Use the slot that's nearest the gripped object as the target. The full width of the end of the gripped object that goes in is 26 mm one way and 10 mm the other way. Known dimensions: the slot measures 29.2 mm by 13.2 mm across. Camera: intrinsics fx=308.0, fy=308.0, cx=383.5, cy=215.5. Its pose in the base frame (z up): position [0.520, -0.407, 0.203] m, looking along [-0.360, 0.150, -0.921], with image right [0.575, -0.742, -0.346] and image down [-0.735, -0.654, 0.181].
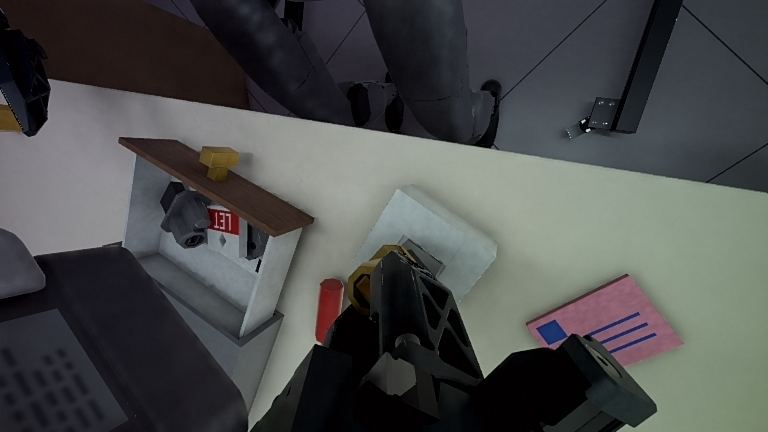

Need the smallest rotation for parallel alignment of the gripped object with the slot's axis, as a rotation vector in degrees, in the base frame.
[13, -3, 0]

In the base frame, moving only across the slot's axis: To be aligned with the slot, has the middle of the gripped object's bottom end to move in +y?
Yes

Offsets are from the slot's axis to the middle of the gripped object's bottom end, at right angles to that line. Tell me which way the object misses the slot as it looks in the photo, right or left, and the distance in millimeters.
Right, 2.6 millimeters

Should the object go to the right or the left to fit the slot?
It should go to the left.

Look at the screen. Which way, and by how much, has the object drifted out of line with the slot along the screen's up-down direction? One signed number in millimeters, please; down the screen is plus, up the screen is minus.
+4.8 mm

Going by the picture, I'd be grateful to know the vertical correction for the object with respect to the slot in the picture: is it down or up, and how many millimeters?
Up, 4.8 mm

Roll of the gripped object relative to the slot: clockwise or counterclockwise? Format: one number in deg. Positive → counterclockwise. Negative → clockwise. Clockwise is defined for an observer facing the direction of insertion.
-9

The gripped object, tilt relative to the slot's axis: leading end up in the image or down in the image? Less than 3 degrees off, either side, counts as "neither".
Down

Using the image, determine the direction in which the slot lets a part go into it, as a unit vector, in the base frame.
[0.00, 0.00, -1.00]

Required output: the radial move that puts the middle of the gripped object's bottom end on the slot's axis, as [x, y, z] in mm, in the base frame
[2.2, 5.0, 0.0]
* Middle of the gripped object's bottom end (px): (419, 270)
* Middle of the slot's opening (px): (418, 259)
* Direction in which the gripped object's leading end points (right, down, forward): [0.47, 0.01, 0.88]
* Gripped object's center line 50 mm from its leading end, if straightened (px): (391, 312)
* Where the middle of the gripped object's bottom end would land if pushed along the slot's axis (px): (422, 267)
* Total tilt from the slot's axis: 13 degrees
